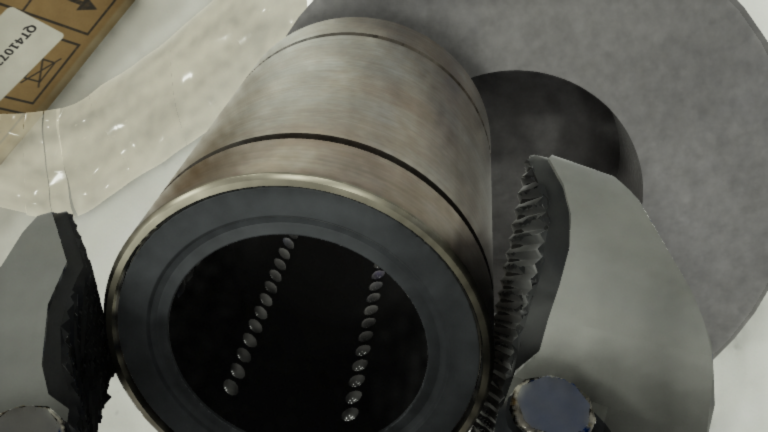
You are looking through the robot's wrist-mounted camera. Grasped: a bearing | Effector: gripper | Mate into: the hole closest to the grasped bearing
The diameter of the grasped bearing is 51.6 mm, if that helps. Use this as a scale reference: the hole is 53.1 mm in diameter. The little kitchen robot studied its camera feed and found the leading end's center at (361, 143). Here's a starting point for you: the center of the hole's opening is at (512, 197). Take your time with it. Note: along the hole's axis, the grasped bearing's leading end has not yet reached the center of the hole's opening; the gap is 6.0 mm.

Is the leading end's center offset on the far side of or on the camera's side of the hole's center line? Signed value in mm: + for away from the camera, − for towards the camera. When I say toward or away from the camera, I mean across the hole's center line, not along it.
-7
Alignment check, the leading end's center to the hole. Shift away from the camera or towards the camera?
away
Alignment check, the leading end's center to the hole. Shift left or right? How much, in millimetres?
right, 32 mm
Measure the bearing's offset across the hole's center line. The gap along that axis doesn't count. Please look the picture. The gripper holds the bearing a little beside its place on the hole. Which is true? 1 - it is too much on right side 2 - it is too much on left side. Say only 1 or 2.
2
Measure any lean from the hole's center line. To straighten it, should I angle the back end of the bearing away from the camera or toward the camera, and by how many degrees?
Toward the camera, 9.2 degrees
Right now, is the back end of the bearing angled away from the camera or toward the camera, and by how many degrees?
Away from the camera, 9.2 degrees
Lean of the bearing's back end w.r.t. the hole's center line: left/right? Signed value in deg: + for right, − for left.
2.1
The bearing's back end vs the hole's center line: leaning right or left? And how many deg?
right, 2.1°
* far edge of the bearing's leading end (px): (344, 251)
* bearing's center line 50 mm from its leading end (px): (320, 273)
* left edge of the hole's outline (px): (387, 173)
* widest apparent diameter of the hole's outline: 257 px
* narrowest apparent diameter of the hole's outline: 242 px
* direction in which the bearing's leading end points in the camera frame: [0.10, -0.47, 0.88]
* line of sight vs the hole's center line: 17.4°
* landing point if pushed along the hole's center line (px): (365, 136)
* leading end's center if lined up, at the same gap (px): (512, 206)
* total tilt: 9.4°
